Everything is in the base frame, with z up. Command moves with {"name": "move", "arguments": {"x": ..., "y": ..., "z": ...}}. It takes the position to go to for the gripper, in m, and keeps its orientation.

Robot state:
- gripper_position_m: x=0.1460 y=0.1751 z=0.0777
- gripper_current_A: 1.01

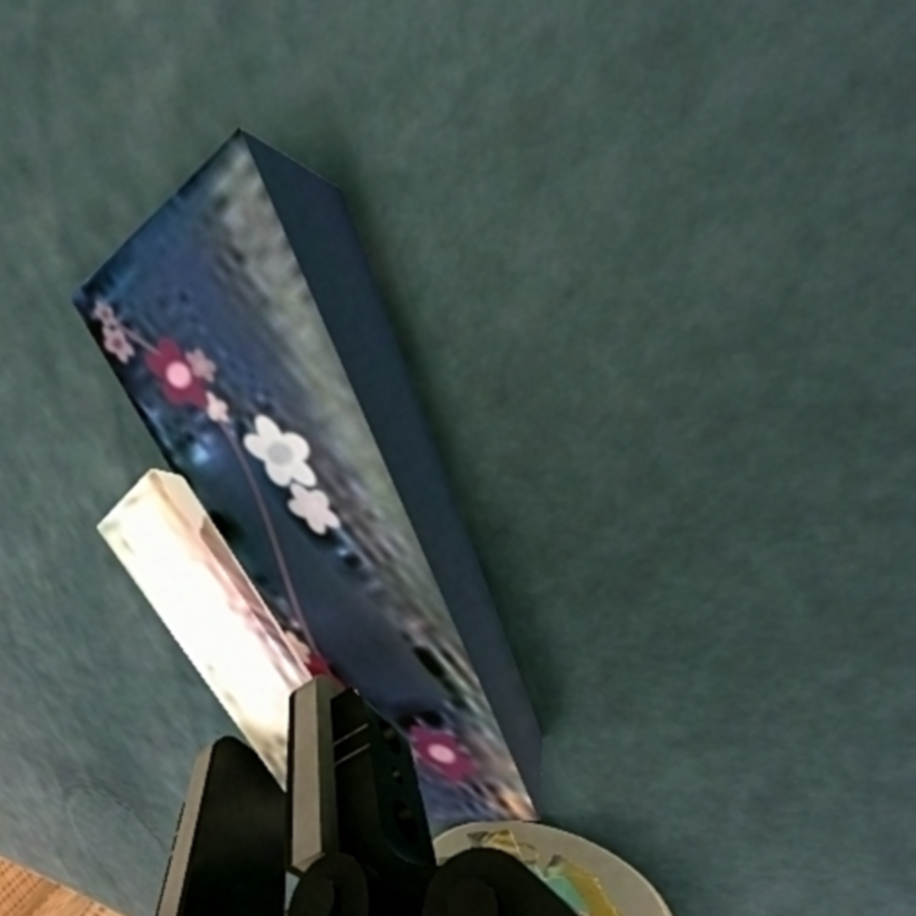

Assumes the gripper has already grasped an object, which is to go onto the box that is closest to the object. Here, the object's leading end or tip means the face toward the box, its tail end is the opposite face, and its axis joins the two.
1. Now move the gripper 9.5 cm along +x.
{"name": "move", "arguments": {"x": 0.2410, "y": 0.1751, "z": 0.0777}}
